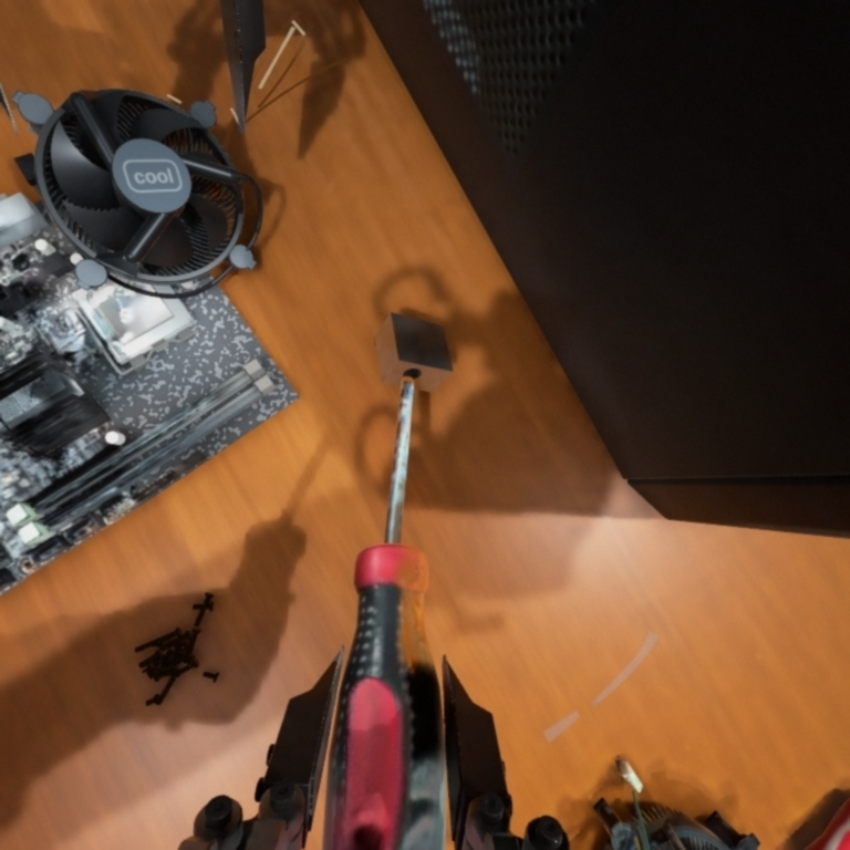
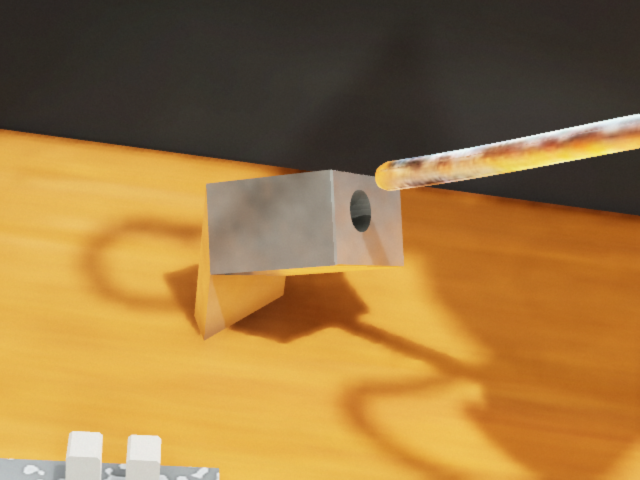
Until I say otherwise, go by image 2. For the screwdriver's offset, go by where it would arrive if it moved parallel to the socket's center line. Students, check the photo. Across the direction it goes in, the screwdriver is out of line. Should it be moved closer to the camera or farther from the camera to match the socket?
Farther

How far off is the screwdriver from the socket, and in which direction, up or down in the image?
7.1 mm up

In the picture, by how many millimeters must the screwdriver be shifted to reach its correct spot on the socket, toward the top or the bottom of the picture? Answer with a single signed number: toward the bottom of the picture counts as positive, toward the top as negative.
+7.1 mm

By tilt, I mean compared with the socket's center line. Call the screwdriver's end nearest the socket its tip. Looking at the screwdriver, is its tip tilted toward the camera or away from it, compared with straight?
away

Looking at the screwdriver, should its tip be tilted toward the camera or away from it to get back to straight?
toward
